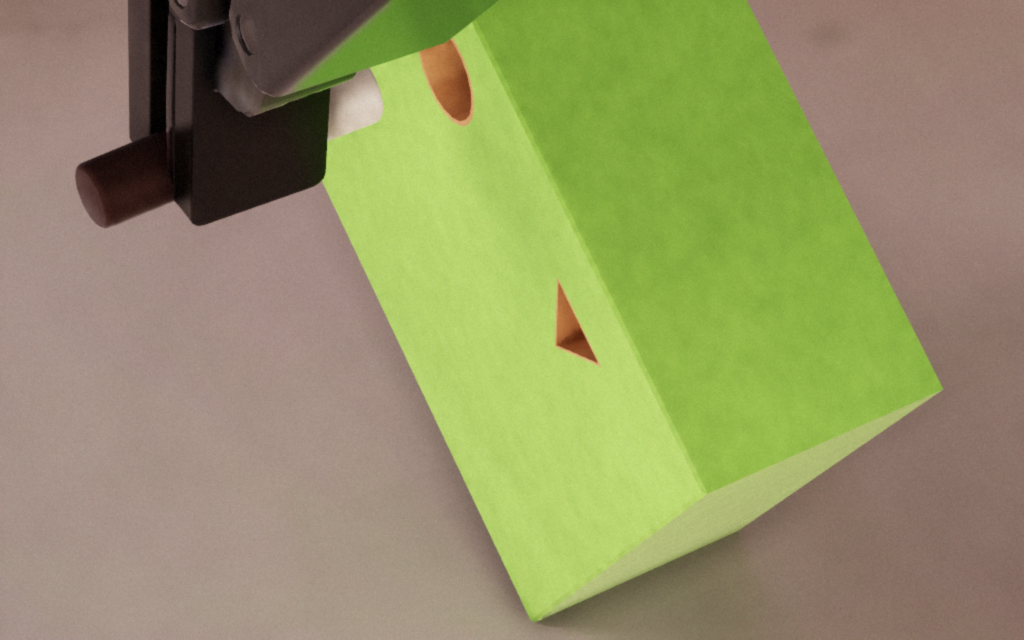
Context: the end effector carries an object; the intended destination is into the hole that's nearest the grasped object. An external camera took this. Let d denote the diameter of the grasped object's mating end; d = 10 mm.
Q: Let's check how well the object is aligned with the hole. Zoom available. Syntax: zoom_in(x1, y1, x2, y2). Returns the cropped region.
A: zoom_in(300, 0, 540, 240)
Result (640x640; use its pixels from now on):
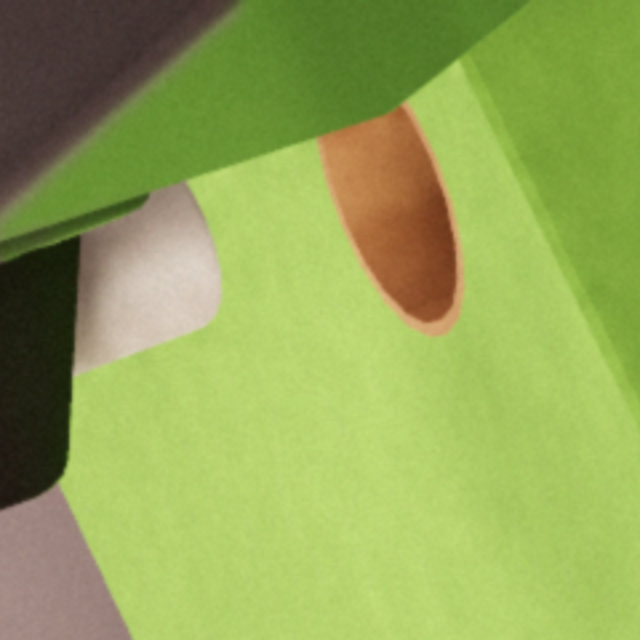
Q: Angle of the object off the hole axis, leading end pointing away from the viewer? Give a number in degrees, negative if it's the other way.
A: +1
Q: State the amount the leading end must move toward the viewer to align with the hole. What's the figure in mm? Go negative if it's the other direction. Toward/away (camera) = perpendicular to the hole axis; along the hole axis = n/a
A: -2.5
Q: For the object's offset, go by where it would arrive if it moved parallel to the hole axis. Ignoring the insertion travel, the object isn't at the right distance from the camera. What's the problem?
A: It's too close to the camera.
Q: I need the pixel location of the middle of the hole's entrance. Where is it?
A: (388, 191)
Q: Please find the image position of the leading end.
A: (181, 236)
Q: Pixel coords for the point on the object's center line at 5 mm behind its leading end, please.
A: (100, 266)
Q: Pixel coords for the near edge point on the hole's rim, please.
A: (437, 173)
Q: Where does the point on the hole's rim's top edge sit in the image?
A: (339, 59)
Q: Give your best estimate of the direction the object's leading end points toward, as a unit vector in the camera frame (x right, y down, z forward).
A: [0.85, -0.36, 0.38]
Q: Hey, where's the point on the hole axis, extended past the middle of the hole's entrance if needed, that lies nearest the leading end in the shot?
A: (177, 269)
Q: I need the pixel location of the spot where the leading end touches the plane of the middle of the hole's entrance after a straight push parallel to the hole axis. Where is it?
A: (393, 158)
